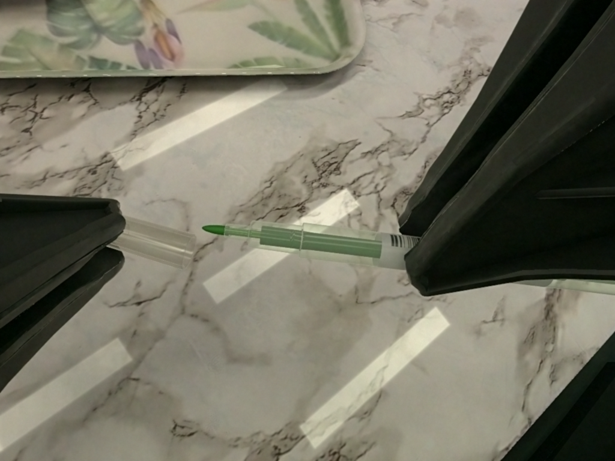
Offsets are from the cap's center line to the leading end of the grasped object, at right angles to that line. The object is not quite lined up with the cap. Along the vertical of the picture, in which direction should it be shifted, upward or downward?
Downward
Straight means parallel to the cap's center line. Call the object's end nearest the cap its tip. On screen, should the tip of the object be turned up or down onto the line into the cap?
up
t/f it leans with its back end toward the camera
false
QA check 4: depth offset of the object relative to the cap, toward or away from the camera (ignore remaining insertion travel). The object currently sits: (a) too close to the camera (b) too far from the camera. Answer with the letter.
a
